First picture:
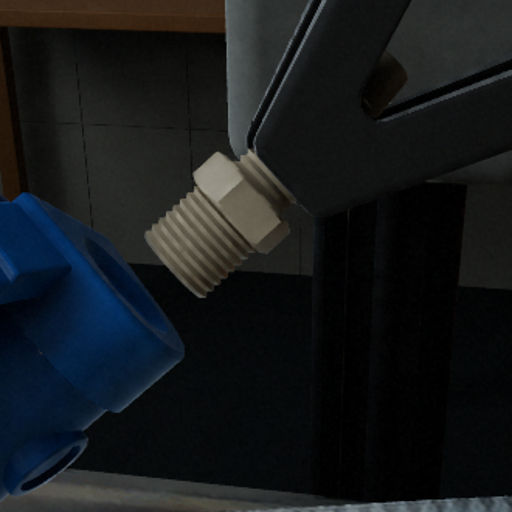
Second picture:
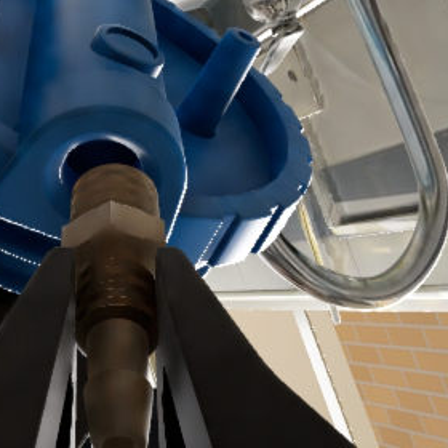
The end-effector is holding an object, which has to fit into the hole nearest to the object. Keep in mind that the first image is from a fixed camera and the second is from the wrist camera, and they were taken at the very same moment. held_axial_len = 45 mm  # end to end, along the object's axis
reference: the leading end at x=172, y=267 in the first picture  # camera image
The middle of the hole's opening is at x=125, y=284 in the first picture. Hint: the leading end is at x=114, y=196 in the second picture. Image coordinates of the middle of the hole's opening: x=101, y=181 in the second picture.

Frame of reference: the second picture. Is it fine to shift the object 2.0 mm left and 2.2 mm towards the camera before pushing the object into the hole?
Not yet. That move goes the wrong way. Move the object 2.0 mm left and 2.2 mm away from the camera. Then slide it straight in.
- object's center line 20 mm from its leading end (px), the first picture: x=272, y=176
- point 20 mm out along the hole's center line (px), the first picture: x=226, y=198
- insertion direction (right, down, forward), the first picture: [-0.76, 0.65, 0.05]
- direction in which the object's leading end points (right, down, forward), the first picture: [-0.74, 0.67, 0.04]
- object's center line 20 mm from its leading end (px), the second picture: x=116, y=288
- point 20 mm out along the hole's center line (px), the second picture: x=103, y=262
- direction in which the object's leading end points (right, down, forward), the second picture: [0.02, -0.48, 0.88]
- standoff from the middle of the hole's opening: 7.3 mm
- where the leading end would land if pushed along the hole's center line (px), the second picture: x=113, y=169
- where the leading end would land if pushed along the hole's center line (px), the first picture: x=135, y=298
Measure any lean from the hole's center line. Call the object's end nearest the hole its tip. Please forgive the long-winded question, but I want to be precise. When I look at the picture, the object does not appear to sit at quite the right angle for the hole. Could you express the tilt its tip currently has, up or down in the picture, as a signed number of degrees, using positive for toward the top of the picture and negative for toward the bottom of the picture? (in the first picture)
-2°
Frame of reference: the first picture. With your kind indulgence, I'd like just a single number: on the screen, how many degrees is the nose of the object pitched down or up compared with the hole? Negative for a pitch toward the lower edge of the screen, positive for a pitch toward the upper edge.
-2°
